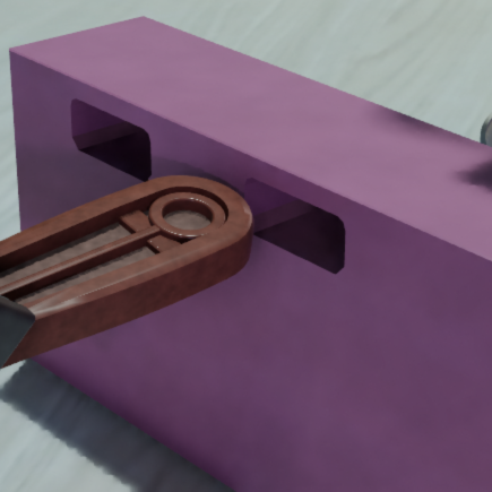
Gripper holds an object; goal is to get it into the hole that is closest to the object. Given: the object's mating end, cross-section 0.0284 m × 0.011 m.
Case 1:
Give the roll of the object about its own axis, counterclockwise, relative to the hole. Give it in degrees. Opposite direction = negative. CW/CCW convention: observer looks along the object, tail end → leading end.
-12
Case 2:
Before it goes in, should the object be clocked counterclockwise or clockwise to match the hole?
counterclockwise
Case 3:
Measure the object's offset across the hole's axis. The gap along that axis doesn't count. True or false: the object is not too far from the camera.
False
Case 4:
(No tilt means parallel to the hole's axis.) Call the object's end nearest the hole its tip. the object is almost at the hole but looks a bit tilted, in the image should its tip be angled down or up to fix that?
its tip should be angled down.
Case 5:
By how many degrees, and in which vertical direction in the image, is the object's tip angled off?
2° up
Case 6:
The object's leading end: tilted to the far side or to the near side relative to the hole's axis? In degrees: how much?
near side, 2°
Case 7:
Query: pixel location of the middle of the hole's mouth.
x=293, y=225
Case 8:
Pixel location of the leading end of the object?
x=237, y=209
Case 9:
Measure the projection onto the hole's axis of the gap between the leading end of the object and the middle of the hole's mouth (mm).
3 mm
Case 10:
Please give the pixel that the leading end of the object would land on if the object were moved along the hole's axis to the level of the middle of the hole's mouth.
x=247, y=205
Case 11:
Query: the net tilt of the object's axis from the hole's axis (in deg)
3°
